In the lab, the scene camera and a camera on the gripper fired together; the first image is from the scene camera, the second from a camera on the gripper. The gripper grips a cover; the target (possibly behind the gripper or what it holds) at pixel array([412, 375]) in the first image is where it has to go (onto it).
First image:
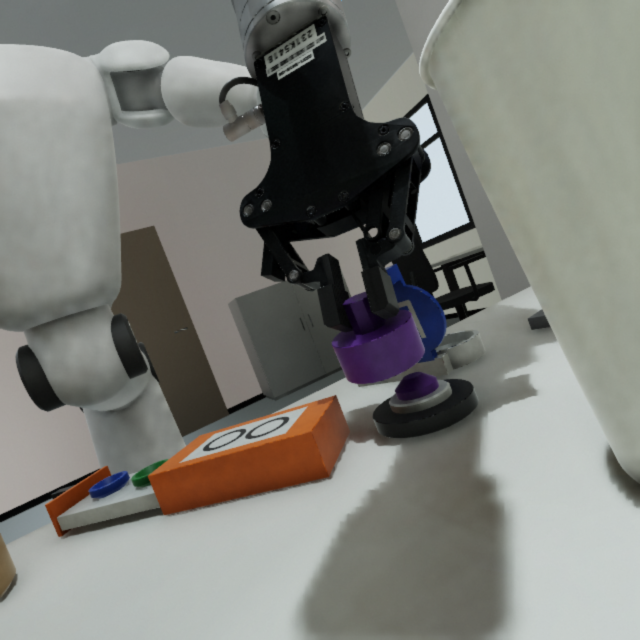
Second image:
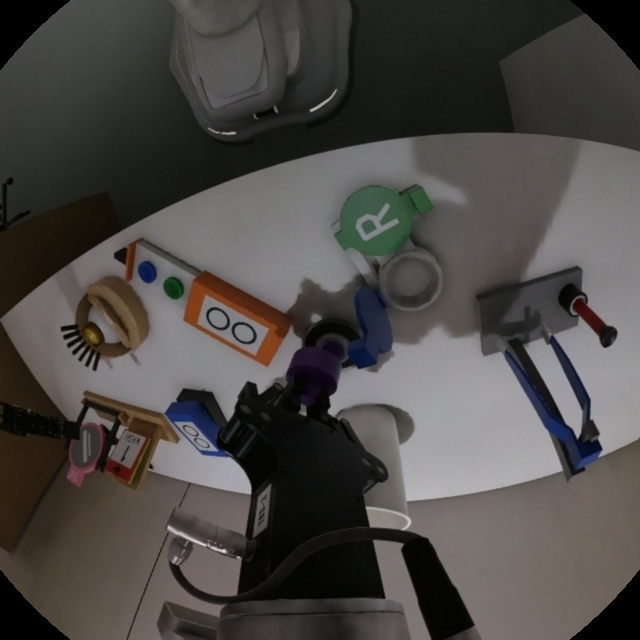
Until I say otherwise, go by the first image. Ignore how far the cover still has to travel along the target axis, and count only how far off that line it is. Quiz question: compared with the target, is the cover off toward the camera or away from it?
Toward it

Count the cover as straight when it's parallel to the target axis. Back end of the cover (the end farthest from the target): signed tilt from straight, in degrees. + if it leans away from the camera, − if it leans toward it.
-9°

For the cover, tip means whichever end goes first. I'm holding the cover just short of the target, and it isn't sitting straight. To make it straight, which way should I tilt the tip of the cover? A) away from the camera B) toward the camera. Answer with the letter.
B

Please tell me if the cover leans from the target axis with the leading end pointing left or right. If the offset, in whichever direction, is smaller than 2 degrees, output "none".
none

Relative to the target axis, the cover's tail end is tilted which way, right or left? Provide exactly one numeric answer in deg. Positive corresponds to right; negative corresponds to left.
-1
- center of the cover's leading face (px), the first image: (384, 362)
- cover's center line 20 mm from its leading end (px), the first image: (368, 323)
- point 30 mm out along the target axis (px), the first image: (389, 315)
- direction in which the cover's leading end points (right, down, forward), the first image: [0.39, 0.90, 0.21]
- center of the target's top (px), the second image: (331, 356)
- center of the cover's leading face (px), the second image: (316, 364)
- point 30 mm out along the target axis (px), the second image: (326, 384)
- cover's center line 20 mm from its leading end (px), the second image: (310, 385)
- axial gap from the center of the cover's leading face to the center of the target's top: 11 mm
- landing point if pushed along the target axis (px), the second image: (319, 355)
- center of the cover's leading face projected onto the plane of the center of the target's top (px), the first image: (392, 383)

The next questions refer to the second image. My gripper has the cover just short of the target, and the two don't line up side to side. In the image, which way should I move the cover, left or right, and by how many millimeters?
Right, 10 mm

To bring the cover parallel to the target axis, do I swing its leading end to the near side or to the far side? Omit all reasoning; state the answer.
far side

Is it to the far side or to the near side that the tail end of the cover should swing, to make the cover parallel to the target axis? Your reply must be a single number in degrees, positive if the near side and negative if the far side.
+9
